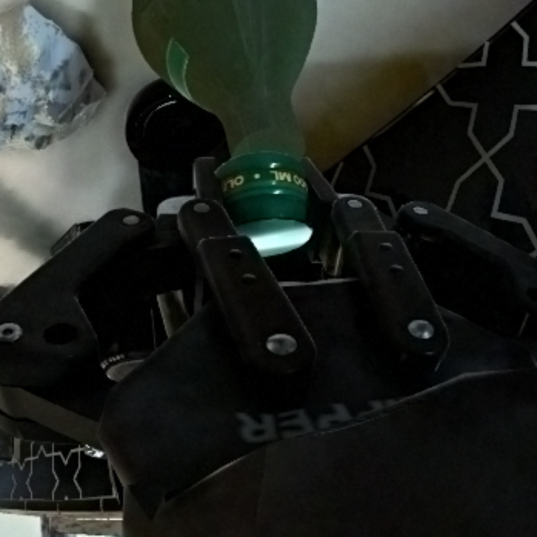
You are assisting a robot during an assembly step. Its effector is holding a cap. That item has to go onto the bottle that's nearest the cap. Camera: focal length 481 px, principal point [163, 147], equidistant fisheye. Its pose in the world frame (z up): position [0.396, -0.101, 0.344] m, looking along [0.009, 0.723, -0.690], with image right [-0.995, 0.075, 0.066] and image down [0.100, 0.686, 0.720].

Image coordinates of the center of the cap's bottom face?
[258, 175]
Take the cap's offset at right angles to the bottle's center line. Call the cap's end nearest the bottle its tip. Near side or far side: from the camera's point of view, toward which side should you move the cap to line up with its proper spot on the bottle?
Near side
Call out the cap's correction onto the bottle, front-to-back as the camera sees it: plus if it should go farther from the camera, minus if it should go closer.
-3.6 mm
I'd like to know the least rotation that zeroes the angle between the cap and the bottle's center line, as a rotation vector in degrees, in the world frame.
[9, -4, 0]
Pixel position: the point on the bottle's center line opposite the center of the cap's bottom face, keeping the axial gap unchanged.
[271, 164]
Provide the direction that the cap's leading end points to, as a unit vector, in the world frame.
[-0.07, -0.16, -0.99]
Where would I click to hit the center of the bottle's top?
[268, 154]
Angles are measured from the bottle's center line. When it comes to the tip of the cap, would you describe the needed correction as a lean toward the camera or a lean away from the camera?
Away
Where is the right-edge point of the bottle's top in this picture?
[305, 143]
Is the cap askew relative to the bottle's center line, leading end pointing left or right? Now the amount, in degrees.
6.3° right
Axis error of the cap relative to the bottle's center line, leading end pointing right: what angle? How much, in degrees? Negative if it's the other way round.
+6.3
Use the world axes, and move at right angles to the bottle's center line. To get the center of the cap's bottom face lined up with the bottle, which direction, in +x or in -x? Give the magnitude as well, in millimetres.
4.3 mm -x
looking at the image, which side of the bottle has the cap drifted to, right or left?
left
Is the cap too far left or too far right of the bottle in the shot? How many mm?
Left, 5.4 mm
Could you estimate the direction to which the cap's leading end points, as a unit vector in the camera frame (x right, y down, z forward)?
[0.00, -0.82, 0.57]
